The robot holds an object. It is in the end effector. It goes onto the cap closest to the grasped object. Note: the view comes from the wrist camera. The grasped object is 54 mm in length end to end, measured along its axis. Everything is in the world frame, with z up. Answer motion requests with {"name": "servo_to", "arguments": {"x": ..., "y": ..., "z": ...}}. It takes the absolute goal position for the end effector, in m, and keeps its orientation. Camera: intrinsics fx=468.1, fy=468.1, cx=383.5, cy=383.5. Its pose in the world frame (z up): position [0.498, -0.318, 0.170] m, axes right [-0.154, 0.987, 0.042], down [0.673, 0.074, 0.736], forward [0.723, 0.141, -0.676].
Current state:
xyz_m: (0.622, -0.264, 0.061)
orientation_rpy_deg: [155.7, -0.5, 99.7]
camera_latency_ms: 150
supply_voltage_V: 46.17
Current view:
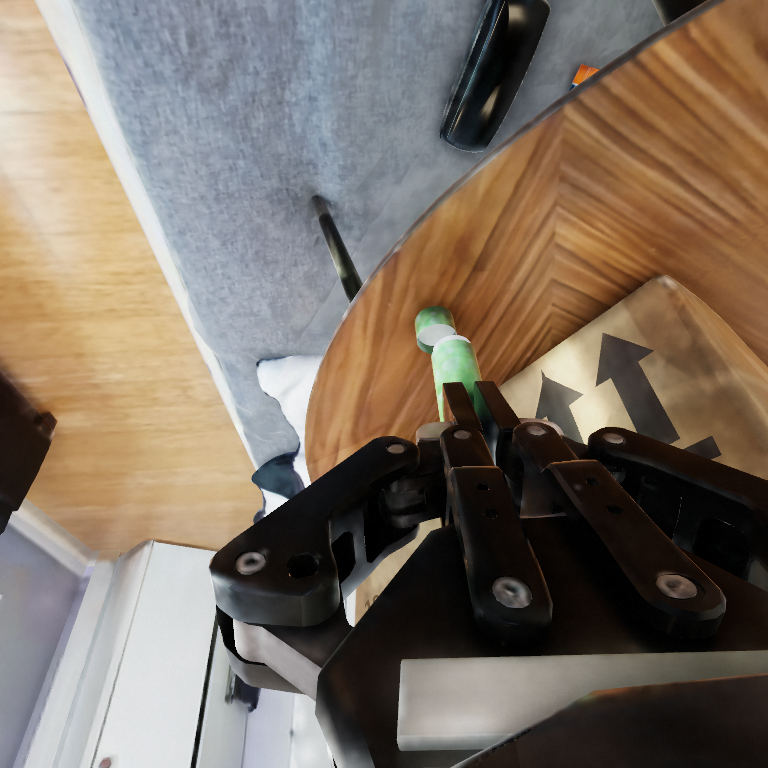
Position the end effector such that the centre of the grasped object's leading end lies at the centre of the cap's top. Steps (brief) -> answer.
Now at (0.622, -0.264, 0.061)
Move by (0.008, -0.003, -0.018)
x: 0.622 + 0.008 = 0.630
y: -0.264 - 0.003 = -0.267
z: 0.061 - 0.018 = 0.043
=> {"name": "servo_to", "arguments": {"x": 0.630, "y": -0.267, "z": 0.043}}
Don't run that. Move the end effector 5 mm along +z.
{"name": "servo_to", "arguments": {"x": 0.622, "y": -0.264, "z": 0.066}}
